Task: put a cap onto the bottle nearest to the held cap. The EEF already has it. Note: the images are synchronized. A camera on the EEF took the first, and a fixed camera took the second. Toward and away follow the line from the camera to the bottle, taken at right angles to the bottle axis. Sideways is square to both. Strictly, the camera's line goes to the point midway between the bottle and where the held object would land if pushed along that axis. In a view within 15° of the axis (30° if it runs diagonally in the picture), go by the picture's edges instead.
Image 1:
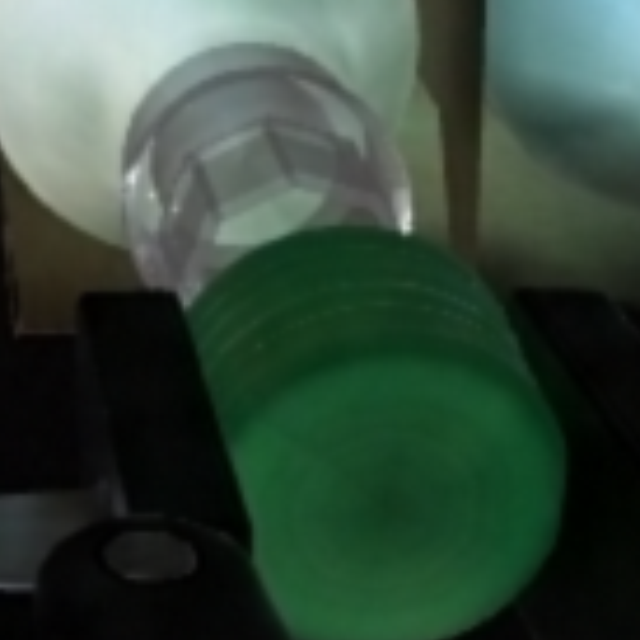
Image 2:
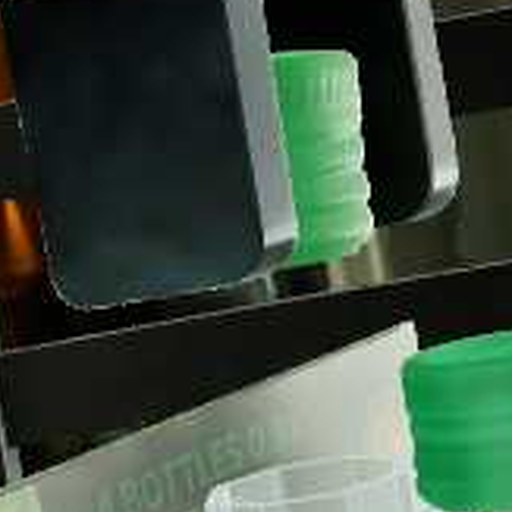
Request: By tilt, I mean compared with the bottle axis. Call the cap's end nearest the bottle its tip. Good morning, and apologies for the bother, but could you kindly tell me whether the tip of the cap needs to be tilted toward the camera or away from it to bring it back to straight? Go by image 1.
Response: Away
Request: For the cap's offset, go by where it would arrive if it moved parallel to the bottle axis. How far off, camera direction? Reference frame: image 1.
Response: 3 mm too close to the camera.
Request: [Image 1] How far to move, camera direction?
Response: 3 mm away from the camera.
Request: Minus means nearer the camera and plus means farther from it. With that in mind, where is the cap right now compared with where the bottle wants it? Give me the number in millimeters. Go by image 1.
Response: -3 mm
